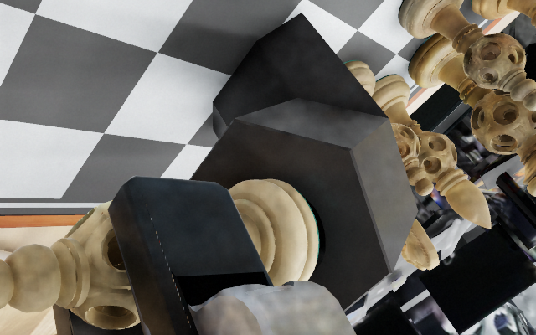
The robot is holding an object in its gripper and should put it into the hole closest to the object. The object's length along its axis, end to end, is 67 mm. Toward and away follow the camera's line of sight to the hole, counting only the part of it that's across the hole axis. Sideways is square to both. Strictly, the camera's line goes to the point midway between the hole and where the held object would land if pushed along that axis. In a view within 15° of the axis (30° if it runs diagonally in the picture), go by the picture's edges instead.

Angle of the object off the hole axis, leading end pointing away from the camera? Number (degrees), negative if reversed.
-3
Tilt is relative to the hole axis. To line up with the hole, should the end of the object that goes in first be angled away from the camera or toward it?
away
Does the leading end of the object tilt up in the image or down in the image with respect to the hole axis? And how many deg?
21° down
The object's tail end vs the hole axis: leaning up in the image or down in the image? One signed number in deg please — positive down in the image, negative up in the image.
-21
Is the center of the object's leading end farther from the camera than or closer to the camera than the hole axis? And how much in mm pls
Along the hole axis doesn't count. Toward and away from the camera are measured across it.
4 mm closer
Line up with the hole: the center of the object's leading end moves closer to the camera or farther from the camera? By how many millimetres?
4 mm farther
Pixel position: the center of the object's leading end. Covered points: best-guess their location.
(275,234)
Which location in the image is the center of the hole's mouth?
(273,232)
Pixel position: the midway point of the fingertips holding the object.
(133,231)
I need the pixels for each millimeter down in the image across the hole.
3.8
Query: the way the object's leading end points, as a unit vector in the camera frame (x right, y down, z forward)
[0.67, 0.00, 0.74]
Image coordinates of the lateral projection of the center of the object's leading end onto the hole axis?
(263,241)
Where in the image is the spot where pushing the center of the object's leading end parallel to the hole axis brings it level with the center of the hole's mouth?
(284,226)
